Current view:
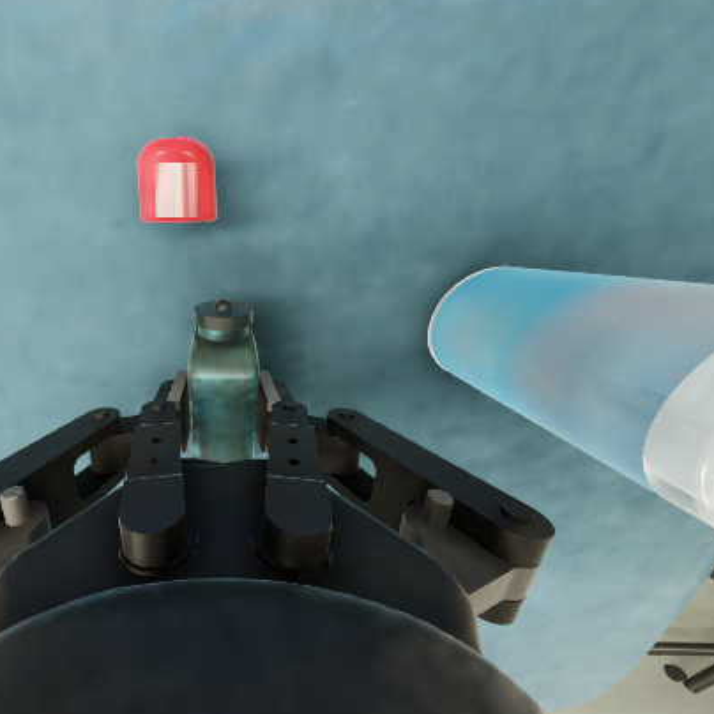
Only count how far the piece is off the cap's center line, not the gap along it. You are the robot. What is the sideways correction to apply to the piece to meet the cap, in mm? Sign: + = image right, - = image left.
-16.1 mm
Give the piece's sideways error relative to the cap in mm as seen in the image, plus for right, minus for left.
+16.1 mm
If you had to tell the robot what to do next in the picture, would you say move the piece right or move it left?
I'd say move it left.
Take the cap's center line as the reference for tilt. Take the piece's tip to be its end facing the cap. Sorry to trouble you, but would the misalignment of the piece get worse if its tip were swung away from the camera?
No
